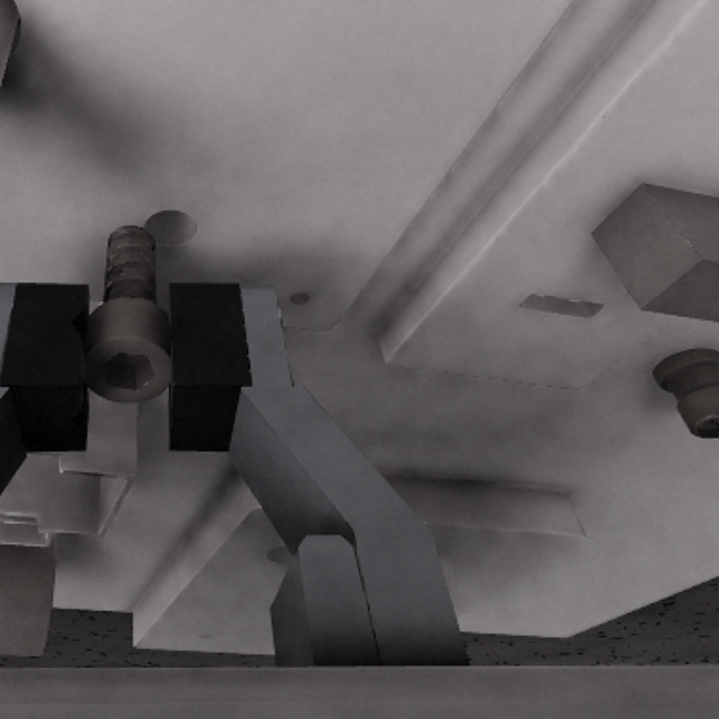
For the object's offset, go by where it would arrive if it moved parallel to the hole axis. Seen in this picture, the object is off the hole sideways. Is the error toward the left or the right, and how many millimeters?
Toward the left, 6.7 mm

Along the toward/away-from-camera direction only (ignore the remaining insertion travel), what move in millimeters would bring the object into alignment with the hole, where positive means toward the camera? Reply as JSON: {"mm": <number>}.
{"mm": 1.7}

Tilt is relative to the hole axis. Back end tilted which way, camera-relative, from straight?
Toward the camera.

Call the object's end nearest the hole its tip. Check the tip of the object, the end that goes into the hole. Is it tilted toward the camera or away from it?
Away from it
